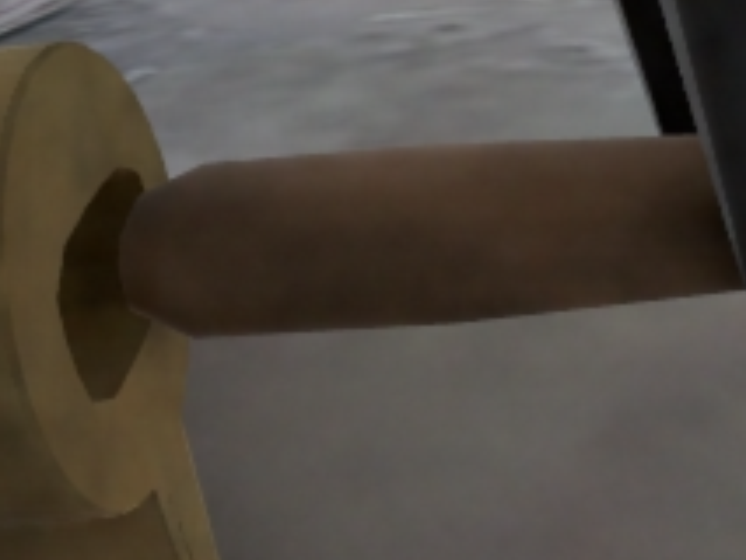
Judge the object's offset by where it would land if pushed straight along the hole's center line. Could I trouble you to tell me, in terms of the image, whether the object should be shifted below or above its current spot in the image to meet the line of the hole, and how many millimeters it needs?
Below, 2.3 mm
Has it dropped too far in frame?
No
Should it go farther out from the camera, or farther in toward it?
Farther in toward the camera, 1.6 mm.
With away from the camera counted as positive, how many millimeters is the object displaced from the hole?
1.6 mm
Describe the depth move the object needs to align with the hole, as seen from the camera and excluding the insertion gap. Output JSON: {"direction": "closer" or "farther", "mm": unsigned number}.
{"direction": "closer", "mm": 1.6}
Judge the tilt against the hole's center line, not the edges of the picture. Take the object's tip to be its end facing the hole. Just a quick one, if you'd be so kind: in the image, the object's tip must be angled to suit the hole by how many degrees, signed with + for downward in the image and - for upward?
+2°
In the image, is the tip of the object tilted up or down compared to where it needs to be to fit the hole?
up
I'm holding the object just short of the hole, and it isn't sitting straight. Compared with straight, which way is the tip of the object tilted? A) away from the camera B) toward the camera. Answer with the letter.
B
